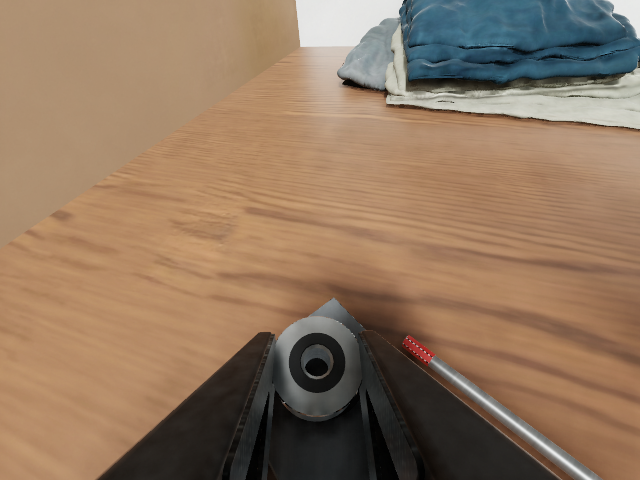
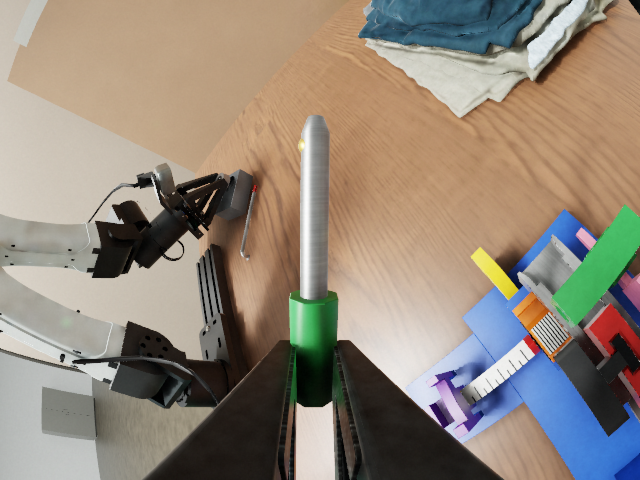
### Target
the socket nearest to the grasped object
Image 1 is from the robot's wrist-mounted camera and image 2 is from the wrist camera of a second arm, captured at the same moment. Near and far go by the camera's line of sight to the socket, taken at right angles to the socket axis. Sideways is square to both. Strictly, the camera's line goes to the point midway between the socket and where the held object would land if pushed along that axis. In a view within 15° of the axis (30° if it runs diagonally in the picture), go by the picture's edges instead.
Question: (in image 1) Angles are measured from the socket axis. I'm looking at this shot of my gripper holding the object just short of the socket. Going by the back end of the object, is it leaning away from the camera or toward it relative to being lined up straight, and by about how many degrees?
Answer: Toward the camera, 6°
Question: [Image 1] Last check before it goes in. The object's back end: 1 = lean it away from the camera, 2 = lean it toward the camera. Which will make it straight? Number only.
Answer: 1
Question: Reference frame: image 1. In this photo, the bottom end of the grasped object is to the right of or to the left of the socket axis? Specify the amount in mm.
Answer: 2.9 mm left
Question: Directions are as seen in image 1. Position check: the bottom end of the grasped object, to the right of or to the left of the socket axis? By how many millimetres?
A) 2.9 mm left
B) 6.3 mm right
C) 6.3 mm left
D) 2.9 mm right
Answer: A
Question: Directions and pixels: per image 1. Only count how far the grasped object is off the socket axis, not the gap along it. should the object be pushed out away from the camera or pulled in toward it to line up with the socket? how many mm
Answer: pushed out away from the camera, 1.4 mm
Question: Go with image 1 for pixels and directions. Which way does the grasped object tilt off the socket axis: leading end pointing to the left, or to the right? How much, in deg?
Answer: 4° left
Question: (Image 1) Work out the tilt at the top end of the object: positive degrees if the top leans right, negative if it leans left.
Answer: +4°
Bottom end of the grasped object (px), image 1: [316, 371]
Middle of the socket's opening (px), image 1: [324, 371]
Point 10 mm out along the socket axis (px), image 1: [322, 361]
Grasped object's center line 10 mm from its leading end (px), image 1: [316, 364]
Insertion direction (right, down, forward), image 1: [0.07, 0.69, 0.72]
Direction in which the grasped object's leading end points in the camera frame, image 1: [-0.03, 0.62, 0.78]
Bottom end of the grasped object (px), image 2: [225, 182]
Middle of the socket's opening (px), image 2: [229, 183]
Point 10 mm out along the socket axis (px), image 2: [224, 181]
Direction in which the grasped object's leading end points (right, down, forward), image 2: [0.64, 0.19, 0.75]
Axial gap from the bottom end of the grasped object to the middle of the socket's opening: 6.5 mm
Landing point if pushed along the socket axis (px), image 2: [228, 184]
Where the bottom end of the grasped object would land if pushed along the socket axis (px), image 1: [317, 377]
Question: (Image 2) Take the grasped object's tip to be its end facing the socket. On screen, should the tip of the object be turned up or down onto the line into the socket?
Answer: down
